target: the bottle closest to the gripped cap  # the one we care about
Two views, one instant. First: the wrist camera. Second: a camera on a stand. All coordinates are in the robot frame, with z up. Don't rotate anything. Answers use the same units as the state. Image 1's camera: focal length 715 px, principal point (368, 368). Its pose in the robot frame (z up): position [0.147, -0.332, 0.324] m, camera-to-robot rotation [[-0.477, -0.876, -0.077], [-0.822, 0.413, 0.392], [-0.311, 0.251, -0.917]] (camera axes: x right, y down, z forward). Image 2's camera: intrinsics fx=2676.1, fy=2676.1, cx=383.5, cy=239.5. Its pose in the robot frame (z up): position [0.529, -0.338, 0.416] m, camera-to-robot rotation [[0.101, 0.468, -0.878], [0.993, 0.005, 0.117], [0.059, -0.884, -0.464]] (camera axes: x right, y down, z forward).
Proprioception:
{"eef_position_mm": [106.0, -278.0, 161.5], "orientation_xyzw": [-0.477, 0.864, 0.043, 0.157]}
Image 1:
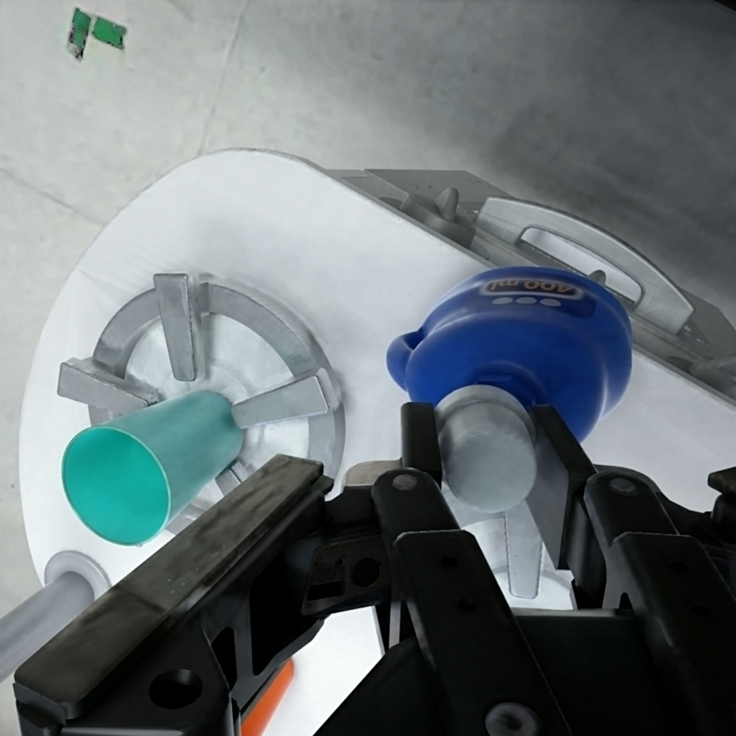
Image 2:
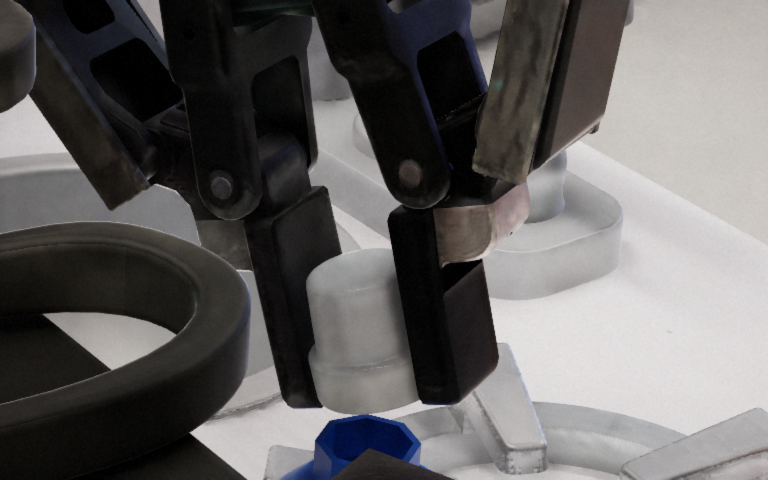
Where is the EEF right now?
[106.0, -278.0, 161.5]

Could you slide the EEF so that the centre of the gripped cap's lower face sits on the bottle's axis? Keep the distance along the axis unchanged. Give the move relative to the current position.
[-0.5, -2.2, 0.0]
